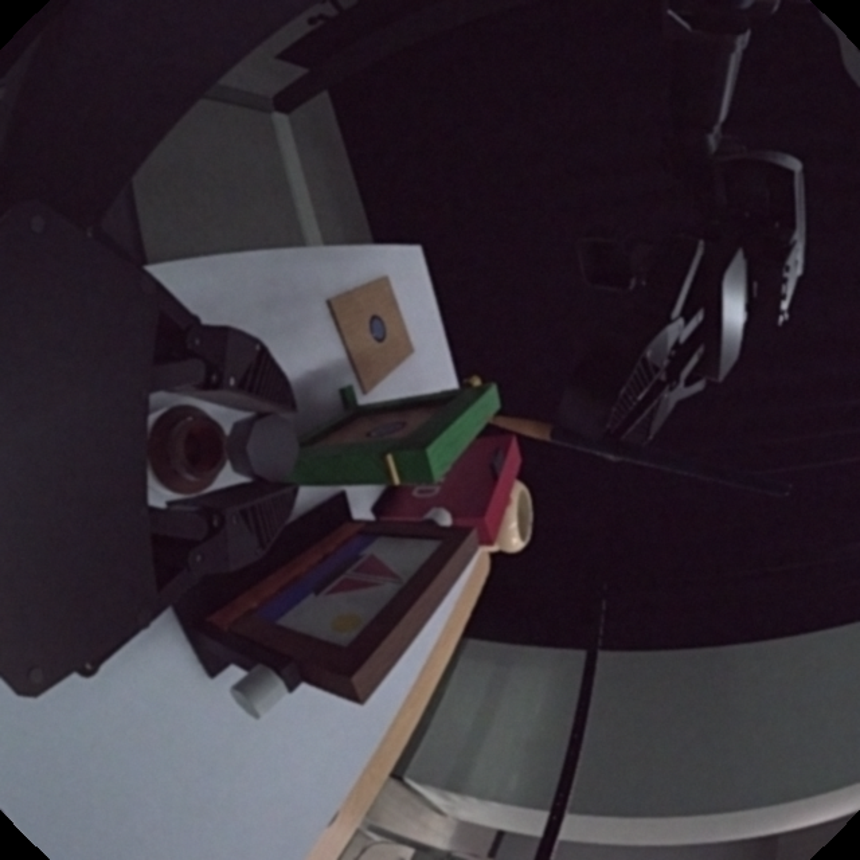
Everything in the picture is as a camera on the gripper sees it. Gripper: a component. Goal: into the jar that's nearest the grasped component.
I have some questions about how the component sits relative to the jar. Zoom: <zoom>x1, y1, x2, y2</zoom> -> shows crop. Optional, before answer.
<zoom>130, 400, 290, 560</zoom>
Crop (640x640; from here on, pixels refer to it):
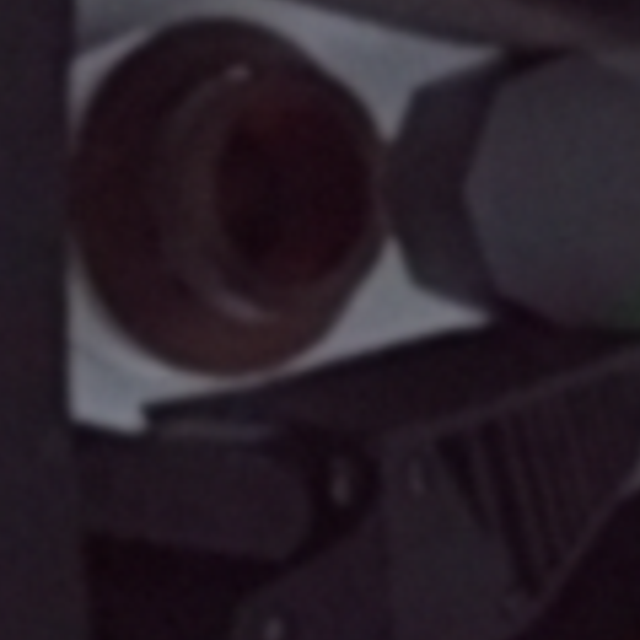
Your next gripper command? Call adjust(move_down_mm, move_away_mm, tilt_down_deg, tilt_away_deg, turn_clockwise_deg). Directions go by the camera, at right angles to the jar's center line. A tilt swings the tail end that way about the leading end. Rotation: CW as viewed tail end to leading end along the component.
adjust(-2.3, -8.4, -4, 1, 0)
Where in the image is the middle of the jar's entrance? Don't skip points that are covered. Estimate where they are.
(294, 188)
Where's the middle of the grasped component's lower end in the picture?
(436, 187)
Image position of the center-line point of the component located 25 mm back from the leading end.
(555, 188)
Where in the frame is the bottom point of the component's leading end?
(444, 267)
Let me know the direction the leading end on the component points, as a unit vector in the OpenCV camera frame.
[-0.88, 0.03, 0.47]
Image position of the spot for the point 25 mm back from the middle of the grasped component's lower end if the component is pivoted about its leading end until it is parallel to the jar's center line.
(556, 173)
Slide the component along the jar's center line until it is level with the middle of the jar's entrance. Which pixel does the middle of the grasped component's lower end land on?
(347, 198)
